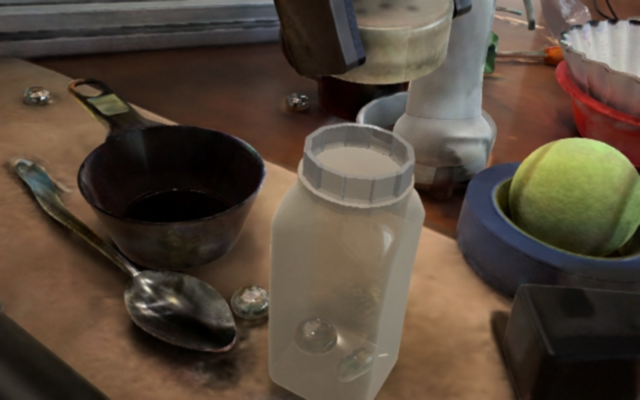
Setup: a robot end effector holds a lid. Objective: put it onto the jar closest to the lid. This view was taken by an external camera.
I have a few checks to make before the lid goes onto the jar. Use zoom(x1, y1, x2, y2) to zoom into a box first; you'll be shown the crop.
zoom(240, 0, 520, 280)
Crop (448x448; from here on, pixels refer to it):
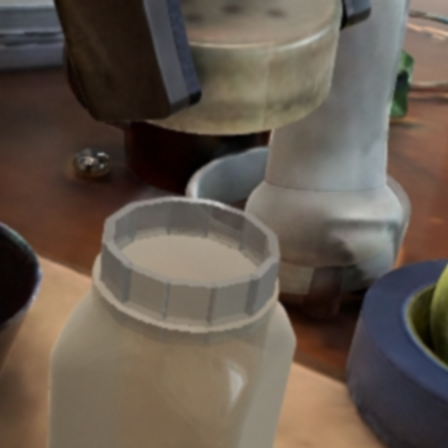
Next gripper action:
Swing the lid's top 3.5 degrees right and 6.7 degrees away from the camera, pivoting on its bottom. Shift the lid 1.7 mm towards the camera. Then slide it straight on.
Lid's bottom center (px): [215, 79]
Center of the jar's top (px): [191, 238]
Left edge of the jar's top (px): [101, 226]
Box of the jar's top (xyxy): [101, 196, 279, 287]
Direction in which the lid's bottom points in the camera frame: [0.00, 0.75, 0.66]
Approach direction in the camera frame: [-0.07, 0.82, 0.57]
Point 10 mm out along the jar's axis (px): [197, 192]
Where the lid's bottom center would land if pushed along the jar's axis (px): [194, 234]
